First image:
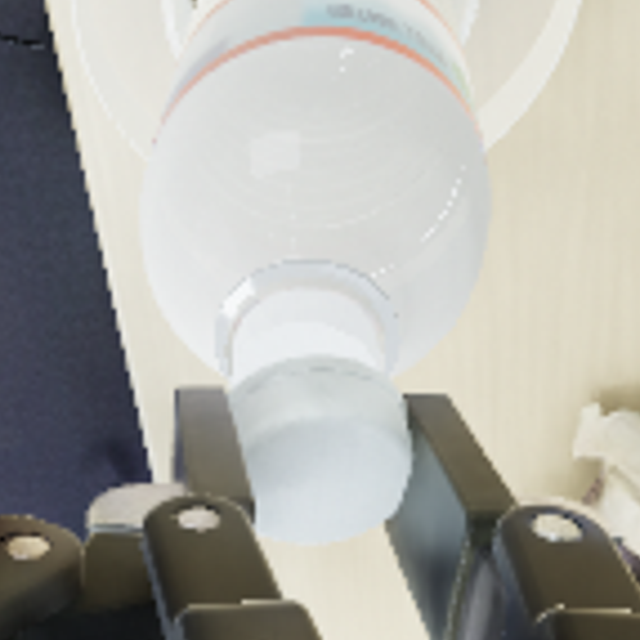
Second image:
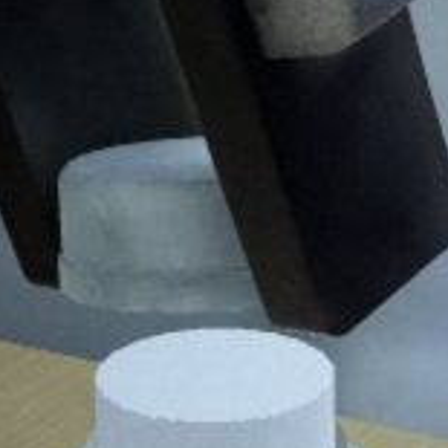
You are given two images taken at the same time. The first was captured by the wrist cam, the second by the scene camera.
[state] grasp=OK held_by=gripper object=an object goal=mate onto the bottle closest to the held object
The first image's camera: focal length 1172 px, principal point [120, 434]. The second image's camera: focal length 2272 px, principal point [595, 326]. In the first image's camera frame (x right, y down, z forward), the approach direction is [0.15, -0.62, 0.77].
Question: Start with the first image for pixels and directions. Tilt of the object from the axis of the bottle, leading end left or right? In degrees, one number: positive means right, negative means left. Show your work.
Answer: Leading end at [309, 427]
10 mm back along its center line: [316, 477]
If it were straight, that would be at [307, 472]
The difference has a component of 9.5 px right
At about 7.29 px/mm, that's 9.5 / 7.29 = 1.3 mm
Its rear end leans asin(1.3 / 10) = 7° that way, so its leading end points left
=> -7

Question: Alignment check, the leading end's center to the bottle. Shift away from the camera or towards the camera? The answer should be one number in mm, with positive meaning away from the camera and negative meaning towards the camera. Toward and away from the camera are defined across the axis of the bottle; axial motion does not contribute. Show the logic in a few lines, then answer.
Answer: The first image: leading end at [309, 427], bottle at [303, 383]
The second image: leading end at [215, 278], bottle at [216, 372]
Let g be the gap along the axis, d the offset away from the first image's camera, and s the offset to the right in the first image
s ≈ 1.0 mm
In the first image it looks 6.3 mm out along the axis: 0.59 g + 0.81 d = 6.3
In the second image it looks 8.7 mm out along the axis: 0.91 g + 0.32 d + 0.25 s = 8.7
Solving: g = 8.8 mm, d = 1.4 mm
=> -1.4

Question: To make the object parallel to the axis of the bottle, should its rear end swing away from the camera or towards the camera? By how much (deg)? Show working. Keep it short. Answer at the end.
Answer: If it were straight, the object would be seen about 38° from end-on
It's seen about 45° from end-on
Its rear end leans 45 - 38 = 7° away from the camera, so its leading end points towards the camera
=> Towards, 7°

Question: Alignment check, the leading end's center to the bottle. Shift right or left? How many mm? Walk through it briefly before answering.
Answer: Leading end at [309, 427], bottle at [303, 383]
Gap along the axis ≈ 8.7 mm
Pushed straight on, it lands at [310, 391]
Its miss has a component of 7.0 px right
Scale that way ≈ 6.72 px/mm
Offset = 7.0 / 6.72 = 1.0 mm
=> Left, 1.0 mm

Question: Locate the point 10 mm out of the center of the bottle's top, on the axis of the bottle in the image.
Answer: [301, 424]

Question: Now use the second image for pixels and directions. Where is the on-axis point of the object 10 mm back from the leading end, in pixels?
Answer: [208, 173]

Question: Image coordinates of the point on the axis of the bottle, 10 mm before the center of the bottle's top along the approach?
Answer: [214, 272]

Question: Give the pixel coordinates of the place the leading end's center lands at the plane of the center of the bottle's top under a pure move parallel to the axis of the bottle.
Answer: [216, 364]

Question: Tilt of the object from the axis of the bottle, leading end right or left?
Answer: Right

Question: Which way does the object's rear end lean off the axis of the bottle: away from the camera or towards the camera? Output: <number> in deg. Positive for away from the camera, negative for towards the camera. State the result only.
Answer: 9
